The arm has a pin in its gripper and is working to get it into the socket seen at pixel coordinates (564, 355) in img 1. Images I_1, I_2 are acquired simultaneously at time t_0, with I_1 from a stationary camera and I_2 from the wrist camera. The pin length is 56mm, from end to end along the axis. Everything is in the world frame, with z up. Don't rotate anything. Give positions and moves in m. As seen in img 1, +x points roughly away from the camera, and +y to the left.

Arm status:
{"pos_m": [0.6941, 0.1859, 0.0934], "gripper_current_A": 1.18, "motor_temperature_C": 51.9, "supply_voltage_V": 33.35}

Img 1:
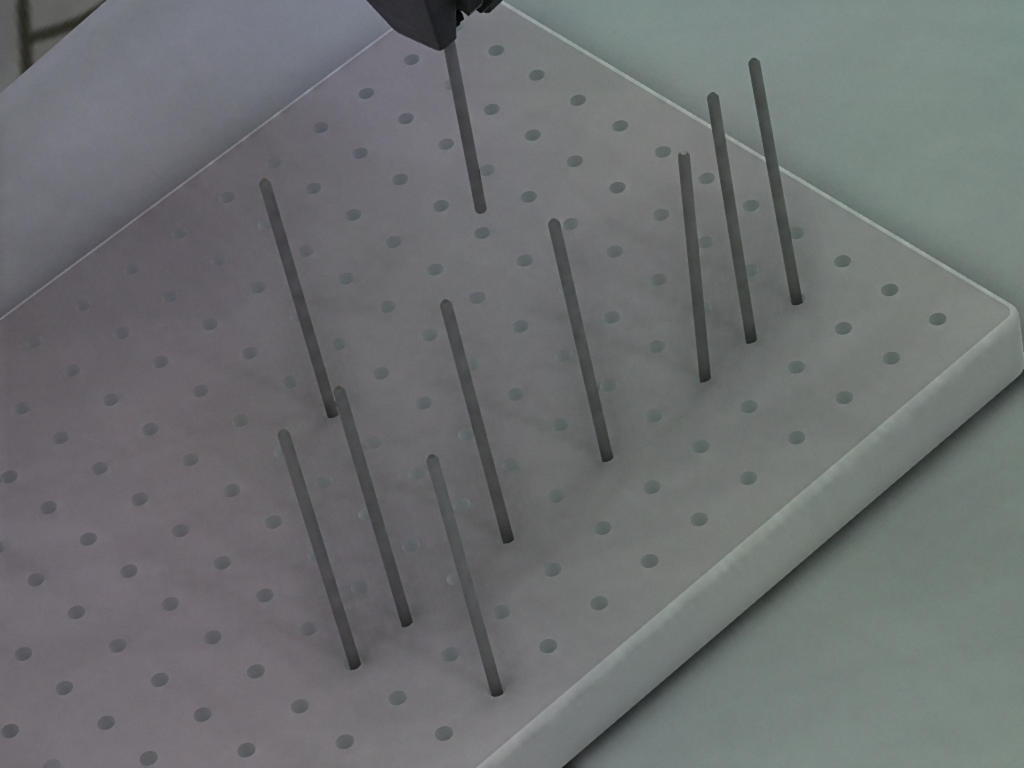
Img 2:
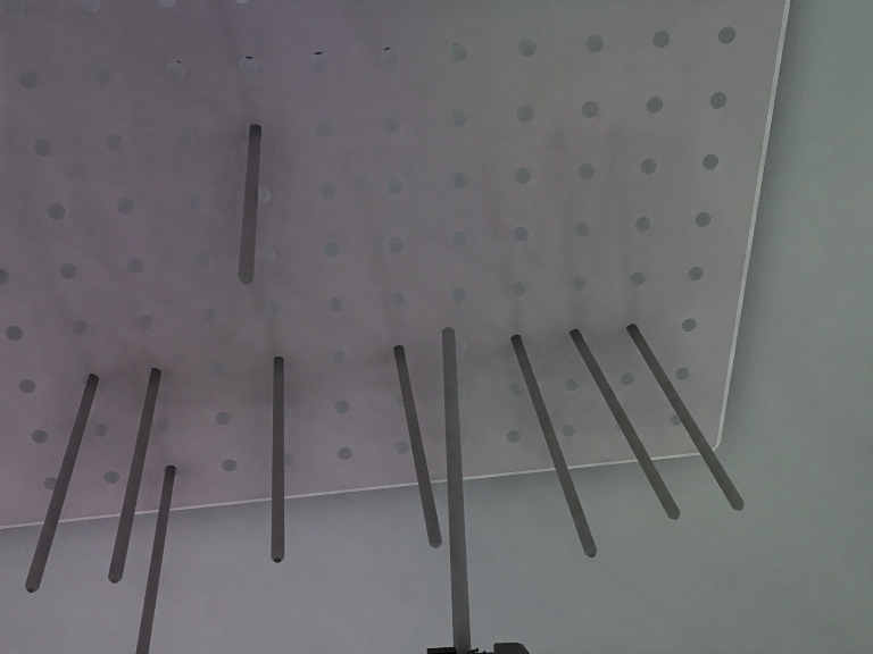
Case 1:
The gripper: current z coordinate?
0.0934
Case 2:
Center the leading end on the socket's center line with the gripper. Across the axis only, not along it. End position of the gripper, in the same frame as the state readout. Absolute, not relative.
[0.6963, 0.1794, 0.0934]
